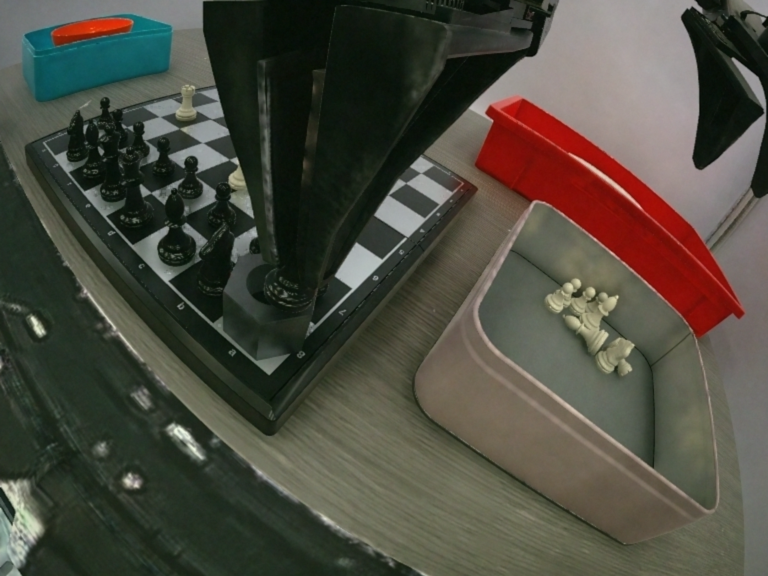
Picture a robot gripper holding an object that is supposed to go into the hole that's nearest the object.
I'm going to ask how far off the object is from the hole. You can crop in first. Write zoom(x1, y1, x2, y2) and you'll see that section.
zoom(210, 230, 360, 380)
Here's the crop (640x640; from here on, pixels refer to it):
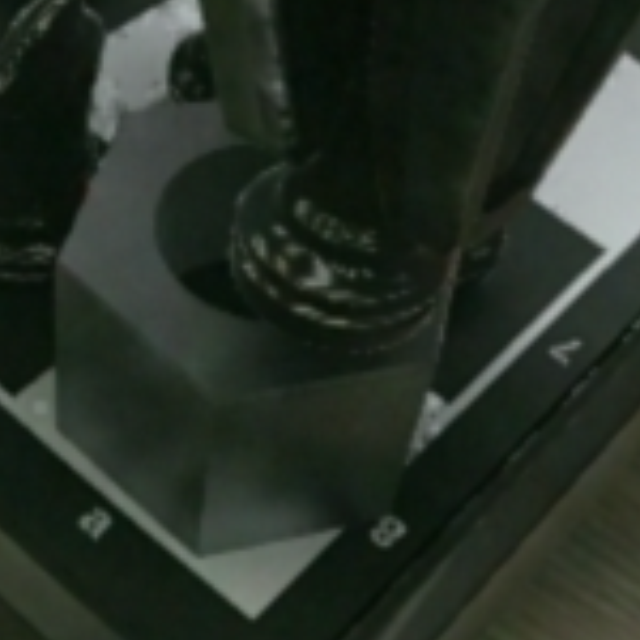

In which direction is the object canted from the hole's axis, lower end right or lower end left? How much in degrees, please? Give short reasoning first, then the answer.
Lower end at (331, 279)
10 mm back along its center line: (363, 183)
If it were straight, that would be at (350, 195)
The difference has a component of 11.0 px right
At about 12.98 px/mm, that's 11.0 / 12.98 = 0.8 mm
Its rear end leans asin(0.8 / 10) = 5° that way, so its lower end points left
Answer: 5 degrees left

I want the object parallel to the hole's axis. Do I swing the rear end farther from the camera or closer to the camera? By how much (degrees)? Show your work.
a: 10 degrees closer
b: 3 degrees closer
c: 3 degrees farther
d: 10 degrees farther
Lower end at (331, 279)
10 mm back along its center line: (363, 183)
If it were straight, that would be at (350, 195)
The difference has a component of 15.5 px farther from the camera
At about 9.37 px/mm, that's 15.5 / 9.37 = 1.7 mm
Its rear end leans asin(1.7 / 10) = 10° that way, so its lower end points closer to the camera
Answer: a

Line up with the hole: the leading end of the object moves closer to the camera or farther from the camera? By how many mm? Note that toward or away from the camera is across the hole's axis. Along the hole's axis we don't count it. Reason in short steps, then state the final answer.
Lower end at (331, 279), hole at (271, 228)
Gap along the axis ≈ 6.9 mm
Pushed straight in, it lands at (319, 332)
Its miss has a component of 92.0 px closer to the camera
Scale that way ≈ 8.82 px/mm
Offset = 92.0 / 8.82 = 10.4 mm
Answer: 10.4 mm farther

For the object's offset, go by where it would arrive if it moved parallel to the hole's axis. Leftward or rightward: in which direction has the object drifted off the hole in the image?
Rightward

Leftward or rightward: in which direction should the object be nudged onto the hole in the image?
Leftward

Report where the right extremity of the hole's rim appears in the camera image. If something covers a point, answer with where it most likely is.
(387, 252)

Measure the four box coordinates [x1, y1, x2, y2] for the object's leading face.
[226, 209, 433, 356]

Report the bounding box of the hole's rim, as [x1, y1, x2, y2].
[154, 143, 387, 322]

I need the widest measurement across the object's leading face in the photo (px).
214

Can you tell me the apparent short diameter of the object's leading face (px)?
136

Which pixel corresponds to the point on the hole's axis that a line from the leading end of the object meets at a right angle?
(280, 174)
